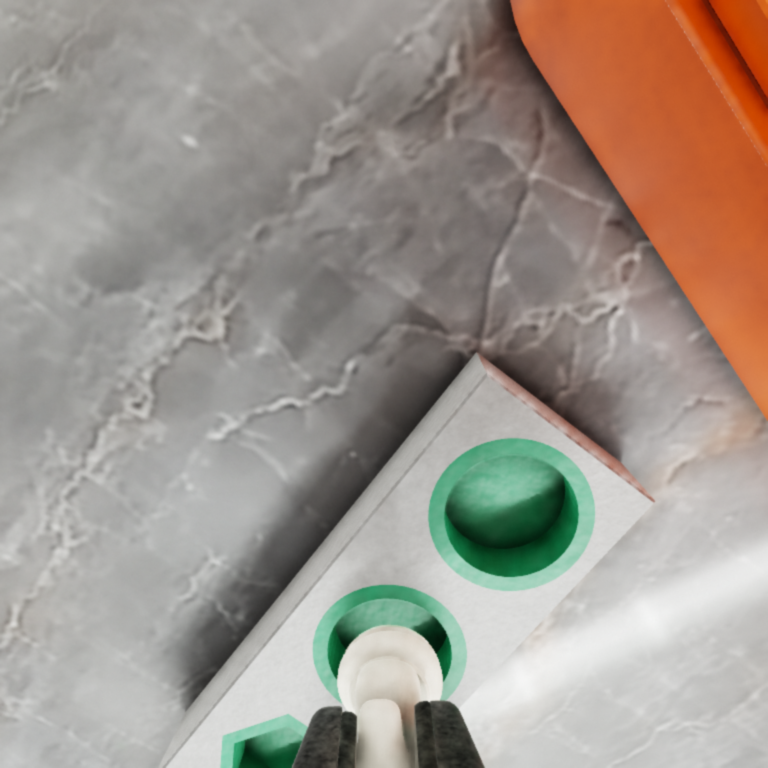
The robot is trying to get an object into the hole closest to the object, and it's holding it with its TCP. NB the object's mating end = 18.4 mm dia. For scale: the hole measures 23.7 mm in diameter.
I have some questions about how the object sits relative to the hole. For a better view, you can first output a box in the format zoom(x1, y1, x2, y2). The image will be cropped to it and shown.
zoom(220, 488, 500, 768)
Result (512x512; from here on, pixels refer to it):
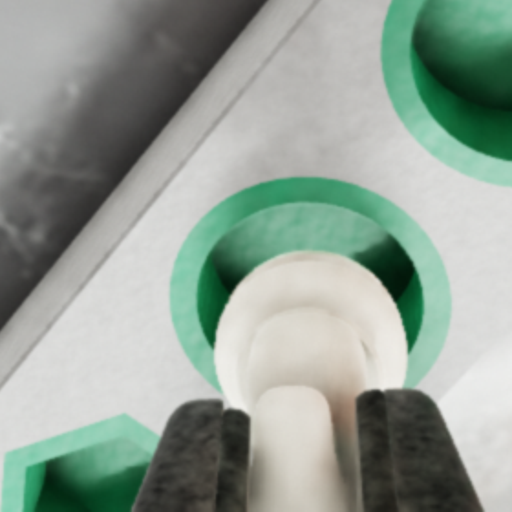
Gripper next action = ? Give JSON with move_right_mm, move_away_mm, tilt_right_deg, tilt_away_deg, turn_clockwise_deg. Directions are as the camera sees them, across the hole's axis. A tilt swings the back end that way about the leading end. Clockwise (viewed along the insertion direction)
{"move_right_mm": -0.4, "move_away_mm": 1.5, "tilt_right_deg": 0, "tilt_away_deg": 4, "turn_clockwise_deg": 0}
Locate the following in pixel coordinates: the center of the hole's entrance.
(309, 303)
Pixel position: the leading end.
(312, 327)
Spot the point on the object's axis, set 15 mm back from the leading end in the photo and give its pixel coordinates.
(306, 432)
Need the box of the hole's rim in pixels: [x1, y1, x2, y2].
[196, 202, 423, 400]
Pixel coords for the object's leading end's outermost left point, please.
(222, 320)
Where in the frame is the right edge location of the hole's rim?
(423, 313)
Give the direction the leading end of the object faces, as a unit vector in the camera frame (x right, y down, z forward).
[0.04, -0.16, 0.99]
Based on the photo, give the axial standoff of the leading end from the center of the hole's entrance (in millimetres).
5.6
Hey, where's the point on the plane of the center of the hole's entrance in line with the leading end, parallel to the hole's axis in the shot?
(314, 291)
